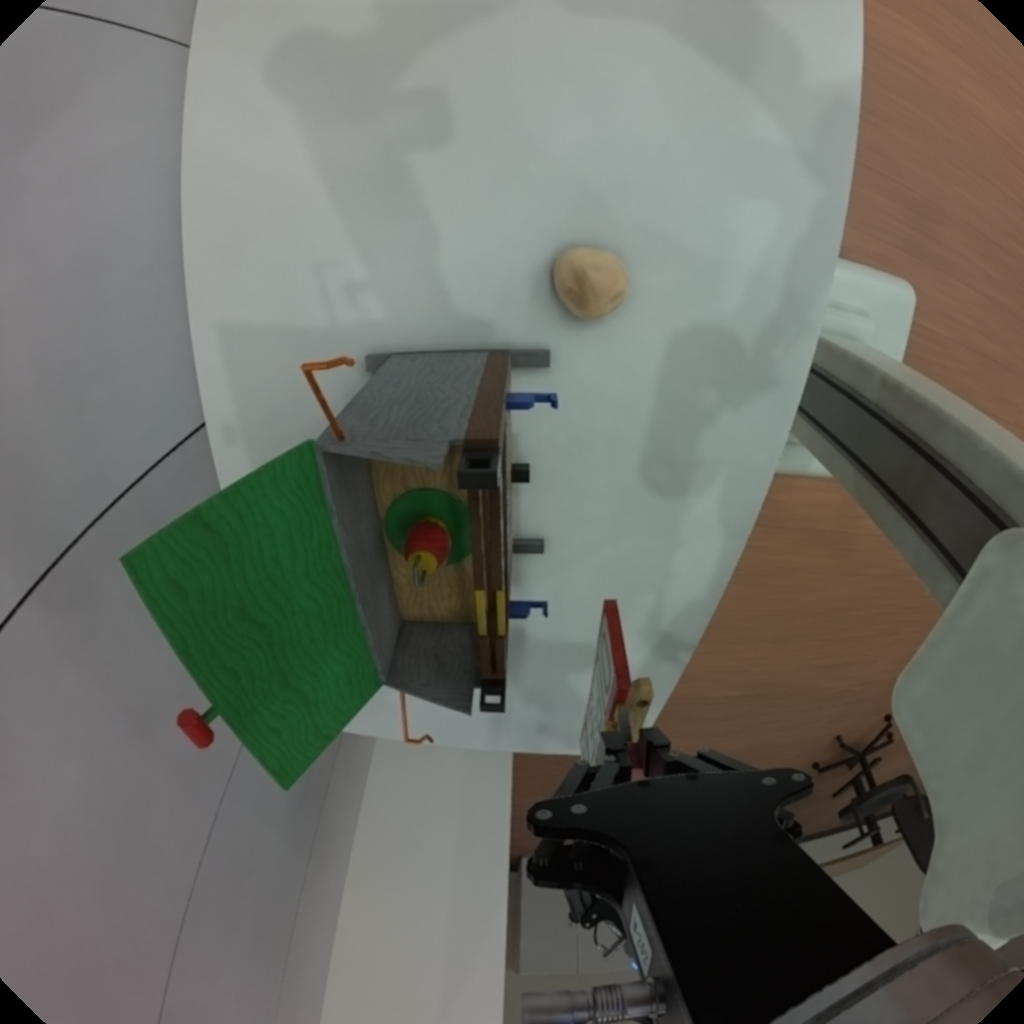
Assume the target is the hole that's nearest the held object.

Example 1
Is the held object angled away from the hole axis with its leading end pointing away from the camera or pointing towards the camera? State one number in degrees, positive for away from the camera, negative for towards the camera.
-8.6
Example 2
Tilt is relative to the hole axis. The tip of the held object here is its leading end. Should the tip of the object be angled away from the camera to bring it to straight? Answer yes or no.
yes
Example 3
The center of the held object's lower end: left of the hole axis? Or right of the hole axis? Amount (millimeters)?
left, 9.2 mm
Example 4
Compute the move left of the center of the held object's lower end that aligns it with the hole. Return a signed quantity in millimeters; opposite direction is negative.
-9.2
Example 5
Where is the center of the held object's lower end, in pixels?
[621, 707]
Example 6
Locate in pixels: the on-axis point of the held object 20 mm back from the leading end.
[627, 749]
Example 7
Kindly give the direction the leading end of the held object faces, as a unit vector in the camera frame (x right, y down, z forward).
[-0.01, -0.67, 0.74]
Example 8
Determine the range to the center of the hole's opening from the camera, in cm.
22.1 cm
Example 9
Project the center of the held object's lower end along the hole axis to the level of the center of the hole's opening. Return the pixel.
[621, 705]
